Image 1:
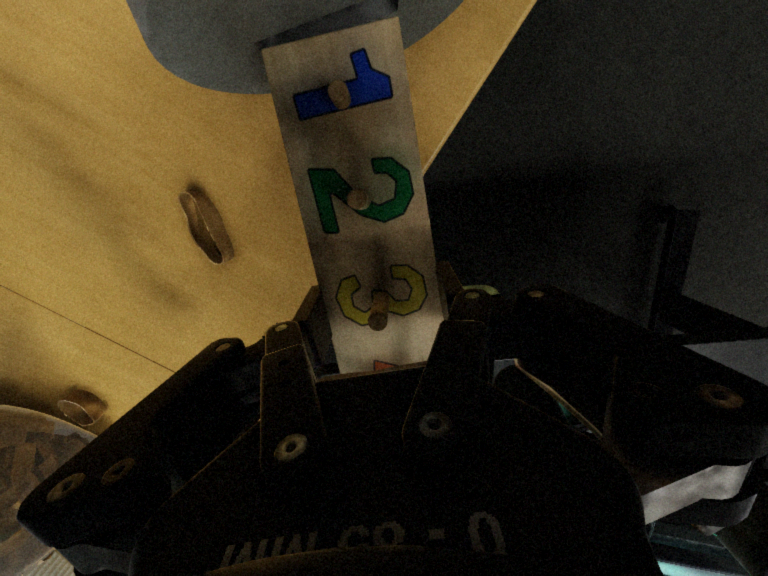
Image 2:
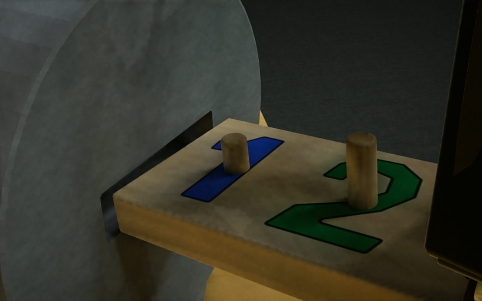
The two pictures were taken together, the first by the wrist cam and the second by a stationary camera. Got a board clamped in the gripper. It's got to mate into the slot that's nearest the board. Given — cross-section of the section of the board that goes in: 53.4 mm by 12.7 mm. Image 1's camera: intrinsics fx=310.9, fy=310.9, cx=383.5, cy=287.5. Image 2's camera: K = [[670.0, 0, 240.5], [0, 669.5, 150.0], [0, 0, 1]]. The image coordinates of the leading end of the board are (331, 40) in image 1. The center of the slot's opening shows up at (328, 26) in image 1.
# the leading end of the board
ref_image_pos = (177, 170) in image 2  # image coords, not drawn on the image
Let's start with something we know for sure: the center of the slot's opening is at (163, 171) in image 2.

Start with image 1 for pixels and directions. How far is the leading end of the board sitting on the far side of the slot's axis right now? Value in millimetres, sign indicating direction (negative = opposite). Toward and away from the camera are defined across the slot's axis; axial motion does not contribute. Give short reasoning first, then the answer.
Image 1: leading end at (331, 40), slot at (328, 26)
Image 2: leading end at (177, 170), slot at (163, 171)
Let g be the gap along the axis, d the offset away from image 1's camera, and s the offset to the right in image 1
s ≈ -0.4 mm
In image 1 it looks 4.3 mm out along the axis: 0.92 g + 0.38 d = 4.3
In image 2 it looks -1.5 mm across the axis (down is positive): 0.81 d - 0.59 s = -1.5
Solving: g = 5.6 mm, d = -2.1 mm
Answer: -2.1
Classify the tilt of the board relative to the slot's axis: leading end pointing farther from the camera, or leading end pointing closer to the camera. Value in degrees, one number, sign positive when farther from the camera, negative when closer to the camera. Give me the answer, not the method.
5
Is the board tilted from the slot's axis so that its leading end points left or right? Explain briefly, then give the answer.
Leading end at (331, 40)
50 mm back along its center line: (357, 173)
If it were straight, that would be at (369, 171)
The difference has a component of 12.2 px left
At about 2.3 px/mm, that's 12.2 / 2.3 = 5.3 mm
Its back end leans asin(5.3 / 50) = 6° that way, so its leading end points right
Answer: Right
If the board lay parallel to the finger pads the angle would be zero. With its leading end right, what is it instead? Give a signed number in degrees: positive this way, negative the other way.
0
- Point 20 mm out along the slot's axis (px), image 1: (344, 82)
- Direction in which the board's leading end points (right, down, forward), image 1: [-0.19, -0.96, -0.23]
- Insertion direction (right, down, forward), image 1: [-0.29, -0.91, -0.31]
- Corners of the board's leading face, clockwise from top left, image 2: (110, 193), (228, 116), (232, 151), (118, 232)
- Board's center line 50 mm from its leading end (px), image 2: (321, 211)
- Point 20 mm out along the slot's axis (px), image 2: (219, 188)
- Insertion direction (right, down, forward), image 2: [-0.87, -0.24, 0.44]
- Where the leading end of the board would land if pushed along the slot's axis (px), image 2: (162, 165)
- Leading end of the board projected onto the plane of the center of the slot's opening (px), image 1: (326, 24)
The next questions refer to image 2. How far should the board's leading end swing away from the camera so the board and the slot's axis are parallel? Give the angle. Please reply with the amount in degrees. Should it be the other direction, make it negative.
-8
